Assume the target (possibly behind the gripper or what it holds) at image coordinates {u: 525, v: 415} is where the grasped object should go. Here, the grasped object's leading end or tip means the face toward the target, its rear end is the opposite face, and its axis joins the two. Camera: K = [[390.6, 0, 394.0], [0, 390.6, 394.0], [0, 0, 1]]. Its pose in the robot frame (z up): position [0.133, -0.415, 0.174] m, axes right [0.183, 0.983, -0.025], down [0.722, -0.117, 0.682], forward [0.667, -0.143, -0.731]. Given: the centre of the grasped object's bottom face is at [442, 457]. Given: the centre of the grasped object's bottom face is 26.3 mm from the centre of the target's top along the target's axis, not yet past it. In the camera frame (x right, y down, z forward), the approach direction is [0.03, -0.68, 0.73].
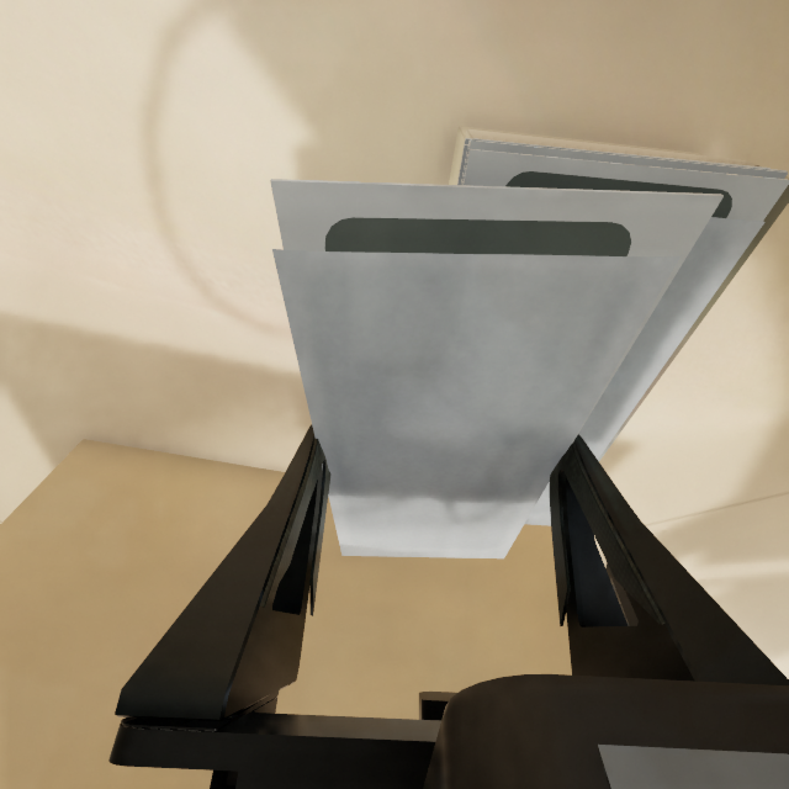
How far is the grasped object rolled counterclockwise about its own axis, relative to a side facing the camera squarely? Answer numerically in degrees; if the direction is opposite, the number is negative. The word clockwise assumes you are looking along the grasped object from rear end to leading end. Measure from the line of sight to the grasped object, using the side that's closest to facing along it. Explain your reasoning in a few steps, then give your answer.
Across its leading end, its midline runs from [323, 453] to [560, 460]
Square to the camera, that would run from [326, 464] to [565, 449]
So it's rolled about 9° clockwise
Answer: -9

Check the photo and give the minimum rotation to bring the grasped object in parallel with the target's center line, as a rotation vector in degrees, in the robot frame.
[0, -4, 0]

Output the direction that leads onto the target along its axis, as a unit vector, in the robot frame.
[0.00, 0.00, -1.00]

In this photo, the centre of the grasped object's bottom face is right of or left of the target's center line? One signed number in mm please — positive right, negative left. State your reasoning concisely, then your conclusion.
Leading end at [442, 457], target at [525, 415]
Gap along the axis ≈ 26.3 mm
Pushed straight on, it lands at [437, 404]
Its miss has a component of 83.6 px left
Scale that way ≈ 2.54 px/mm
Offset = 83.6 / 2.54 = 32.9 mm
Answer: -32.9

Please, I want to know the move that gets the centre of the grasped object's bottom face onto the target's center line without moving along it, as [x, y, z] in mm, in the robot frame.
[11.9, 34.3, 0.0]

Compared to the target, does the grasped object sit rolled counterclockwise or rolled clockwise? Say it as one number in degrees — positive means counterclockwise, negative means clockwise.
3

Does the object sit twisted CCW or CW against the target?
It sits twisted 3° CCW.

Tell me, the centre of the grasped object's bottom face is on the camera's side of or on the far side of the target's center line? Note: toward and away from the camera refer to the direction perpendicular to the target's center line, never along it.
Camera's side

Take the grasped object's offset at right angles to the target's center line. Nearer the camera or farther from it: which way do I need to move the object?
Farther from it.

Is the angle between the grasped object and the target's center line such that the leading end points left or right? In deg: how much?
Right, 1 degree

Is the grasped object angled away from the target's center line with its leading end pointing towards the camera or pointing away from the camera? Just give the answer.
Towards

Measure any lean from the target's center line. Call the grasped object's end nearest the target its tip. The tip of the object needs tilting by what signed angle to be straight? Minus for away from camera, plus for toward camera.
-4°

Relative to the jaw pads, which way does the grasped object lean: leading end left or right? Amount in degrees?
Can't tell exactly from this view: somewhere between 10 degrees left and 37 degrees right. I'd look again from closer, or from another side.

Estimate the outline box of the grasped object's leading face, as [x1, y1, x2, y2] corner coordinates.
[270, 178, 721, 555]

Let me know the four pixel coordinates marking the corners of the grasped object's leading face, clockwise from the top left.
[270, 178], [721, 193], [502, 555], [341, 551]

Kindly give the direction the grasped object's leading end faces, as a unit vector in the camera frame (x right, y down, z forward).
[0.01, -0.73, 0.68]

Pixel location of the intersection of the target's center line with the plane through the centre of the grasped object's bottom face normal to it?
[541, 468]

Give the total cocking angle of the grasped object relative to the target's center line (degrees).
4 degrees
